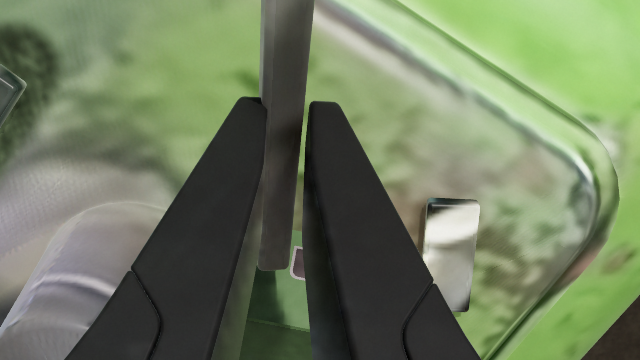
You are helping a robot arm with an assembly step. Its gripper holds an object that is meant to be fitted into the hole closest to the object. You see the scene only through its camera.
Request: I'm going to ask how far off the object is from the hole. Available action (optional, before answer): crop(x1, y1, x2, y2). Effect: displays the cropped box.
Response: crop(150, 120, 390, 360)
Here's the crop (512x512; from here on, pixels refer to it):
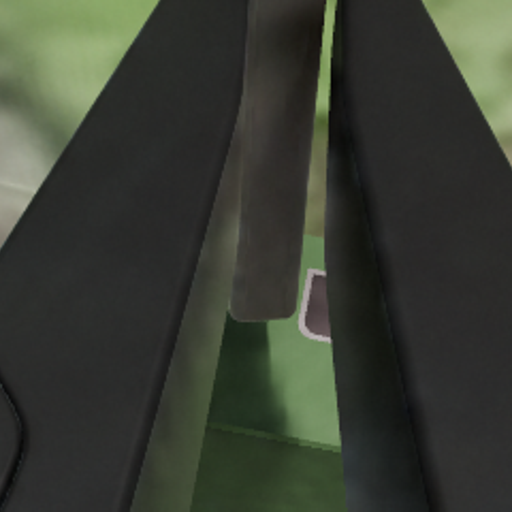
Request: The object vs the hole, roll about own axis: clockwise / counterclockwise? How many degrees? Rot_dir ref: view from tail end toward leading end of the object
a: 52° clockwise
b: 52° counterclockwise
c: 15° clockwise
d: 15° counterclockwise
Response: d
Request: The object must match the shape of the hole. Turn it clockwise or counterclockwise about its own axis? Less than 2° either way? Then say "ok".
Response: Clockwise
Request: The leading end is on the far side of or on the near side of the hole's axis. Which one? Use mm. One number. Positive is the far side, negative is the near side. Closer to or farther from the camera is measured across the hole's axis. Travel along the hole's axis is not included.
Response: -5.8
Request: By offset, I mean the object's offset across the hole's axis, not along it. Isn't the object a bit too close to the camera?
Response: Yes
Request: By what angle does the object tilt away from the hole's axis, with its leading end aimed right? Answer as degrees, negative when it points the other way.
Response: 3
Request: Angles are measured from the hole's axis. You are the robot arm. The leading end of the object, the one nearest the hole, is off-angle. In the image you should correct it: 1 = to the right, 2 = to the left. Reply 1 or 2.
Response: 2
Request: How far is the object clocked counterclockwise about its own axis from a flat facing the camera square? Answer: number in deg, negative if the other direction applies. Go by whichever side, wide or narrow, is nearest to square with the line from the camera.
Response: 8
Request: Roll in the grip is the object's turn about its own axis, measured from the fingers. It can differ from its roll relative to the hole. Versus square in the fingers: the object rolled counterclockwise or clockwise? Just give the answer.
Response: Counterclockwise
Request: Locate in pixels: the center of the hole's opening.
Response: (342, 309)
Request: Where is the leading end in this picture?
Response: (260, 297)
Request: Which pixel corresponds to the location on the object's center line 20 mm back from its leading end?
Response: (269, 162)
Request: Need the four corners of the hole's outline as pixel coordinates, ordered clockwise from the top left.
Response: (313, 273), (381, 287), (372, 345), (302, 332)
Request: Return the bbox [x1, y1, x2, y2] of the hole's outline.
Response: [302, 273, 381, 345]
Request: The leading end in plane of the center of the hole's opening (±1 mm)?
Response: No
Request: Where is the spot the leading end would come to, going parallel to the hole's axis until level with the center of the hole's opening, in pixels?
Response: (252, 344)
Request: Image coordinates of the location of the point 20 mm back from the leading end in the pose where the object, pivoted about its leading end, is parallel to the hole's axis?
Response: (283, 163)
